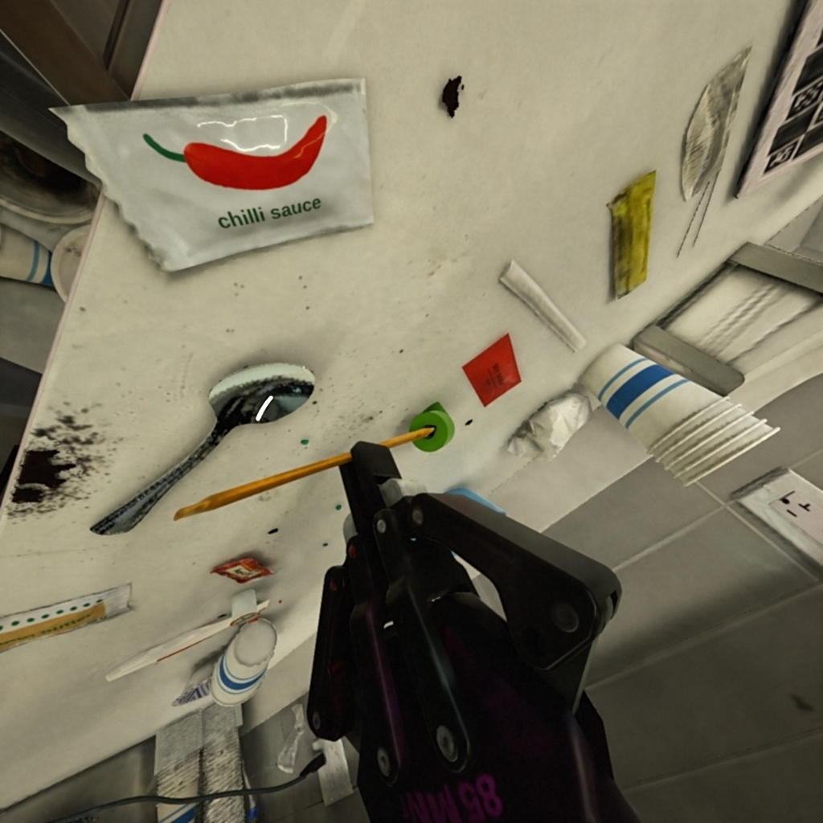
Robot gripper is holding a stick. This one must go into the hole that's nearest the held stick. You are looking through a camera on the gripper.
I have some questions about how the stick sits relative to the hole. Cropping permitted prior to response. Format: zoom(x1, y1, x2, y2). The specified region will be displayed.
zoom(380, 380, 480, 480)
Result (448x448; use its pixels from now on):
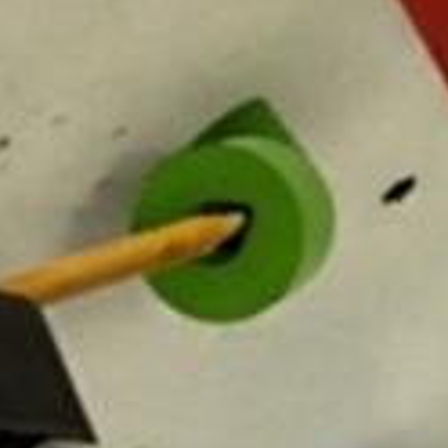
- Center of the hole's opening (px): [214, 233]
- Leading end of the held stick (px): [222, 228]
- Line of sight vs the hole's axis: 17 deg
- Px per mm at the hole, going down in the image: 5.5
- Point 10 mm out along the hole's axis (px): [198, 239]
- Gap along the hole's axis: 10.7 mm
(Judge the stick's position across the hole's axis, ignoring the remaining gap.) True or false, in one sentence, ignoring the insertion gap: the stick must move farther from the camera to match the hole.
True, it must move farther from the camera.
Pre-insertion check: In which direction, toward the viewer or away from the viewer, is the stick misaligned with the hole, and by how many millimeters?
Toward the viewer, 5.1 mm
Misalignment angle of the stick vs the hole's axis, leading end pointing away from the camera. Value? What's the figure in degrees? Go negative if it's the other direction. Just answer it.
-10
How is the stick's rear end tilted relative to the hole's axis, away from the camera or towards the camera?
Away
